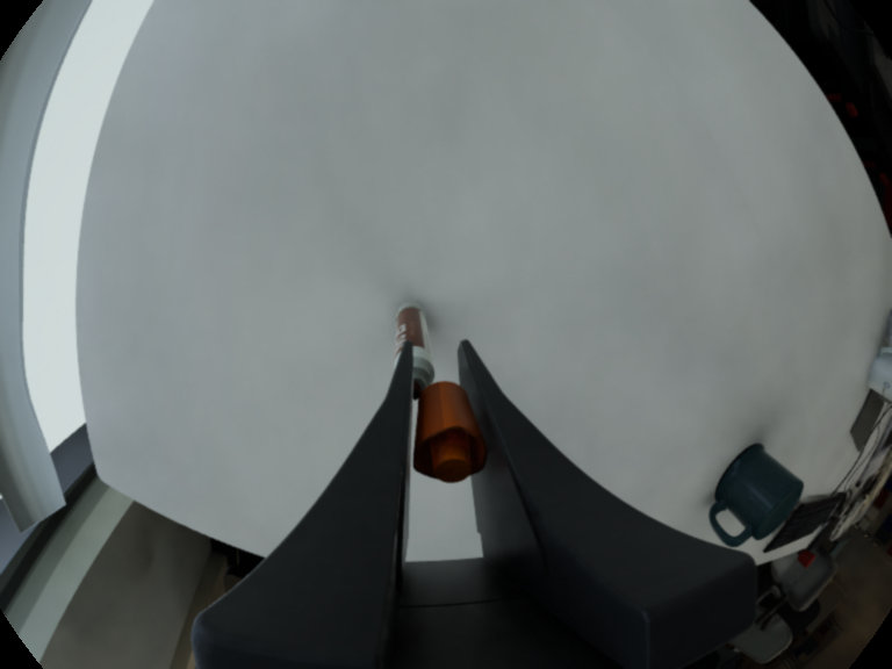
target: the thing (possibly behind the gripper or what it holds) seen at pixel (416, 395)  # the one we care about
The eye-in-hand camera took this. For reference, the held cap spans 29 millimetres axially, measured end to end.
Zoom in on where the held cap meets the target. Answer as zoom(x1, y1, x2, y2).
zoom(340, 270, 520, 450)
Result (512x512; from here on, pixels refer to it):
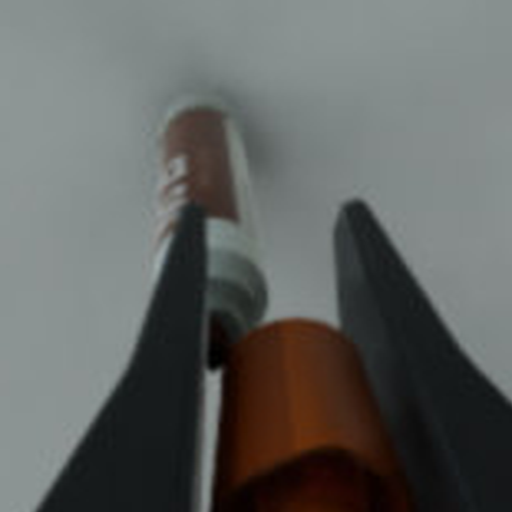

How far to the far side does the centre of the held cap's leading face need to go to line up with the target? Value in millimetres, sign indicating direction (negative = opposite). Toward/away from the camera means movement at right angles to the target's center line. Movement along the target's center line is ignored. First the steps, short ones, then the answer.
Leading end at (292, 375), target at (215, 358)
Gap along the axis ≈ 24.1 mm
Pushed straight on, it lands at (273, 284)
Its miss has a component of 65.5 px to the near side
Scale that way ≈ 6.89 px/mm
Offset = 65.5 / 6.89 = 9.5 mm
Final answer: +9.5

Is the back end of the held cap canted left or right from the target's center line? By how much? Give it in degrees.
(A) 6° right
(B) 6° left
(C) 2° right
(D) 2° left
D

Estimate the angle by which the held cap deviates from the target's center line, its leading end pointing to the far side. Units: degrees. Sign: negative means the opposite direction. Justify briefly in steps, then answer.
Leading end at (292, 375)
20 mm back along its center line: (310, 505)
If it were straight, that would be at (315, 482)
The difference has a component of 23.3 px to the far side
At about 8.8 px/mm, that's 23.3 / 8.8 = 2.6 mm
Its back end leans asin(2.6 / 20) = 7° that way, so its leading end points to the near side
Final answer: -7

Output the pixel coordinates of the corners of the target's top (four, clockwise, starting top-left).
(196, 357), (217, 341), (235, 359), (214, 375)

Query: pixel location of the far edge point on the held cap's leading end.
(299, 429)

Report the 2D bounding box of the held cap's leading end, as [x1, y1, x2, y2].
[221, 316, 363, 429]

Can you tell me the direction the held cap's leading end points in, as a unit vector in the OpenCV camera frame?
[-0.09, -0.44, 0.89]

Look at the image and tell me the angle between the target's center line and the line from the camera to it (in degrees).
28°

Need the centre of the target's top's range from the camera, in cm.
13.6 cm

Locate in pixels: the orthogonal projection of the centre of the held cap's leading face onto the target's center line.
(223, 459)

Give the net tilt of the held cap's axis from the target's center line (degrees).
8°
